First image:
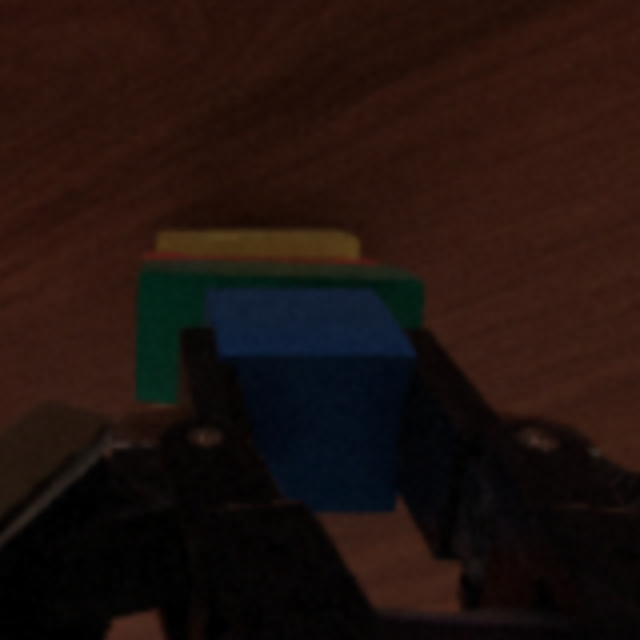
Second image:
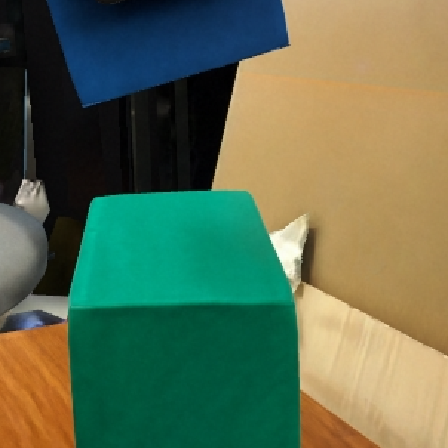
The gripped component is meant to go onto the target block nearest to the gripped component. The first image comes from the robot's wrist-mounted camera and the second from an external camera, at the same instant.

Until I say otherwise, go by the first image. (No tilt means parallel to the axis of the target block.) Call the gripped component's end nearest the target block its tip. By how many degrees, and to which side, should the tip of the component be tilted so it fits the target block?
4° to the right
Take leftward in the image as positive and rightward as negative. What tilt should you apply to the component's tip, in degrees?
-4°
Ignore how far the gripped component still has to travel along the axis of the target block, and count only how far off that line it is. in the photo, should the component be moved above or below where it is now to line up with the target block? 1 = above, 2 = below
2
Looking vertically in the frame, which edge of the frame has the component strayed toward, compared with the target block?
The top edge
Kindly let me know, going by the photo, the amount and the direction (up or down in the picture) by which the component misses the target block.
Up, 2 mm
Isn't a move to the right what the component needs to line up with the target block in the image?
Yes
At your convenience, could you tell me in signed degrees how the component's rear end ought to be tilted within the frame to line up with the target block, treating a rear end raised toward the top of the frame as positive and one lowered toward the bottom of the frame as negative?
+14°
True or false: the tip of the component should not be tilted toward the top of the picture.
True
